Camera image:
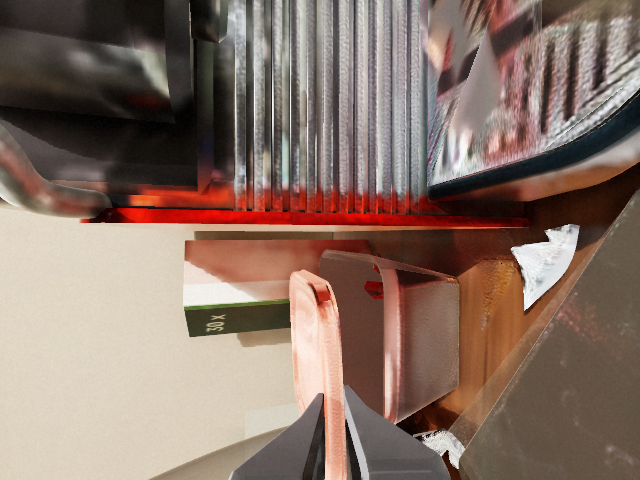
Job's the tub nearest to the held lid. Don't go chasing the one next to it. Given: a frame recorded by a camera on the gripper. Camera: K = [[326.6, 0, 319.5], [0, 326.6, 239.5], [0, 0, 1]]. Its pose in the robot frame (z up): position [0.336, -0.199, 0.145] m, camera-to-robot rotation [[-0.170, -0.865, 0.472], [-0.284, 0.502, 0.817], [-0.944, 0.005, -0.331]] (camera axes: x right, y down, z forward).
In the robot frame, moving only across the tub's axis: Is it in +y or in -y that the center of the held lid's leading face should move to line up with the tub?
-y
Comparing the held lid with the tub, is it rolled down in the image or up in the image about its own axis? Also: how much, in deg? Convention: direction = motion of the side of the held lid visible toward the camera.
Up, 1°
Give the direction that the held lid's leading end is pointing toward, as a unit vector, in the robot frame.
[-0.01, -0.11, -0.99]
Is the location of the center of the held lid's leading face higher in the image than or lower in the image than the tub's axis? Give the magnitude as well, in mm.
Lower, 16.6 mm
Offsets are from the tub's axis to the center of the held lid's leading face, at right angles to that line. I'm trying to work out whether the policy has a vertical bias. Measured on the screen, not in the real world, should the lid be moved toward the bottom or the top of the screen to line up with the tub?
Top
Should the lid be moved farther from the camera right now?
No
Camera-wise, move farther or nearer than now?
Nearer
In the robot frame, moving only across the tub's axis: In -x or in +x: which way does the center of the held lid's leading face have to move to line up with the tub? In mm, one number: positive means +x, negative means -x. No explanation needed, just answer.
14.8
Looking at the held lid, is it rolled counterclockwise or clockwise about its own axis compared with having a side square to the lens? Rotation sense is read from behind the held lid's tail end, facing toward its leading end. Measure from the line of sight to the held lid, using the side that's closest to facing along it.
Clockwise
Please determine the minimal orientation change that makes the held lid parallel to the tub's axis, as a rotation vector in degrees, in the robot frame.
[7, -1, 0]
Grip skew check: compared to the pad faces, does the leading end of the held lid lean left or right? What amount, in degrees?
Right, 75°
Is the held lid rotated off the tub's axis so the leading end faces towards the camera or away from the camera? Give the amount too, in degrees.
Towards, 7°
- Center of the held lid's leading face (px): (317, 357)
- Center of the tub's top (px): (344, 327)
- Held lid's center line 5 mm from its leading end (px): (309, 358)
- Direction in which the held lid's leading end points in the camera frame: [0.97, -0.05, 0.23]
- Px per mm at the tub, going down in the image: 1.6
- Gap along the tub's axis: 17.5 mm
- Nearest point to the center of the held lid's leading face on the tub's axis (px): (318, 329)
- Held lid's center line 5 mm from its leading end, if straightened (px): (310, 358)
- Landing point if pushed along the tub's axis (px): (343, 354)
